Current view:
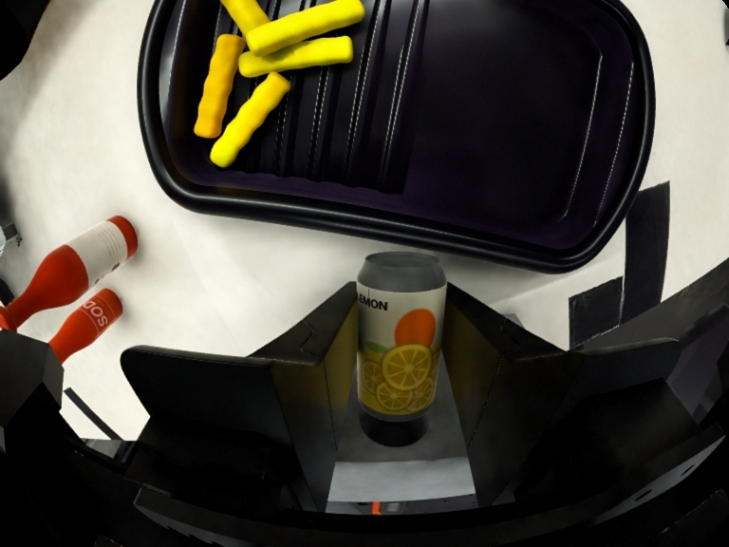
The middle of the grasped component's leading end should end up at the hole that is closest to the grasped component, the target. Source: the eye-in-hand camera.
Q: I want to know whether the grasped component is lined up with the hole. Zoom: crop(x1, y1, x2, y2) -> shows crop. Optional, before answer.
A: crop(220, 227, 540, 547)
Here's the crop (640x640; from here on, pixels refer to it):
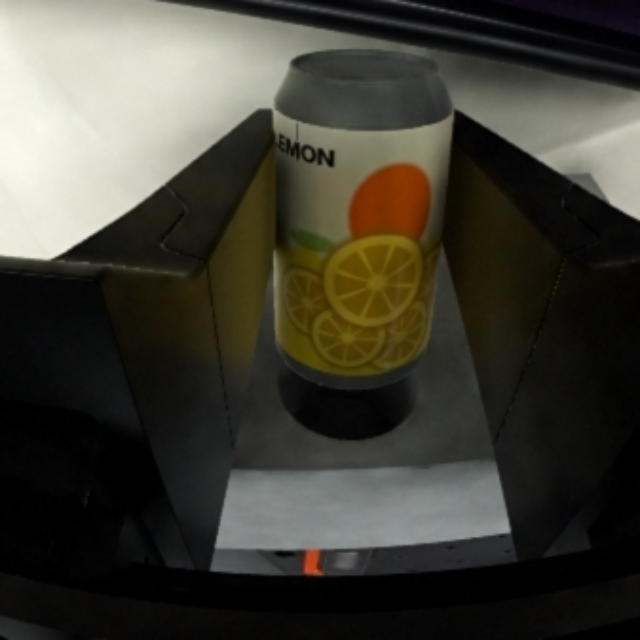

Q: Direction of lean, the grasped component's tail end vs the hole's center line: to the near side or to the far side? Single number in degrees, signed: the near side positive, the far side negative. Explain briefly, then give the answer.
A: Leading end at (351, 342)
50 mm back along its center line: (363, 79)
If it were straight, that would be at (374, 106)
The difference has a component of 33.0 px to the far side
At about 3.08 px/mm, that's 33.0 / 3.08 = 10.7 mm
Its tail end leans asin(10.7 / 50) = 12° that way, so its leading end points to the near side
So: -12

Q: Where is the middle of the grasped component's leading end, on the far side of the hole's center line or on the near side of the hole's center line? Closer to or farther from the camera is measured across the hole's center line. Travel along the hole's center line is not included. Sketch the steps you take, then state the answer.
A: Leading end at (351, 342), hole at (349, 380)
Gap along the axis ≈ 14.5 mm
Pushed straight in, it lands at (346, 387)
Its miss has a component of 7.1 px to the near side
Scale that way ≈ 3.86 px/mm
Offset = 7.1 / 3.86 = 1.8 mm
So: Near side
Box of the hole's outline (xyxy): [277, 328, 419, 440]
